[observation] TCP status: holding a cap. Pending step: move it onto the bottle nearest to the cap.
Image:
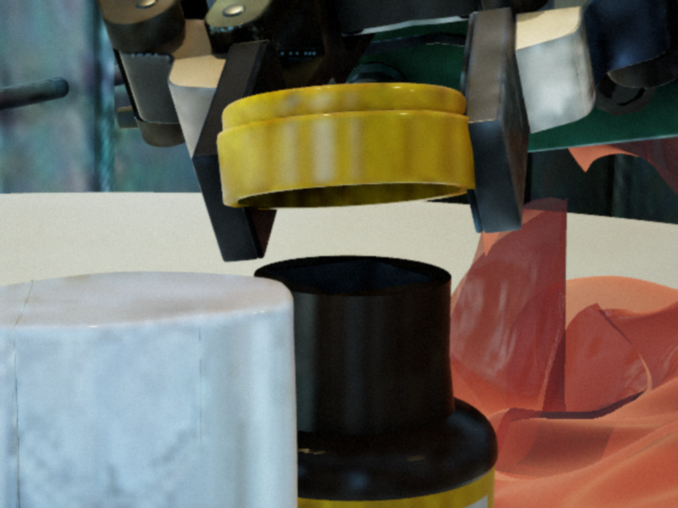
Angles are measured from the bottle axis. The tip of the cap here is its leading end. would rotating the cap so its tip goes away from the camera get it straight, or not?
yes

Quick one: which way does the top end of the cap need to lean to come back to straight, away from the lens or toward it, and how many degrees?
Toward the lens, 15°

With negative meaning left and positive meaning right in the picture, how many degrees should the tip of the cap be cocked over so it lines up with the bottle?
-4°

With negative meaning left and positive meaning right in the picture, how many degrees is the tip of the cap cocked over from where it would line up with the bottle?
4°
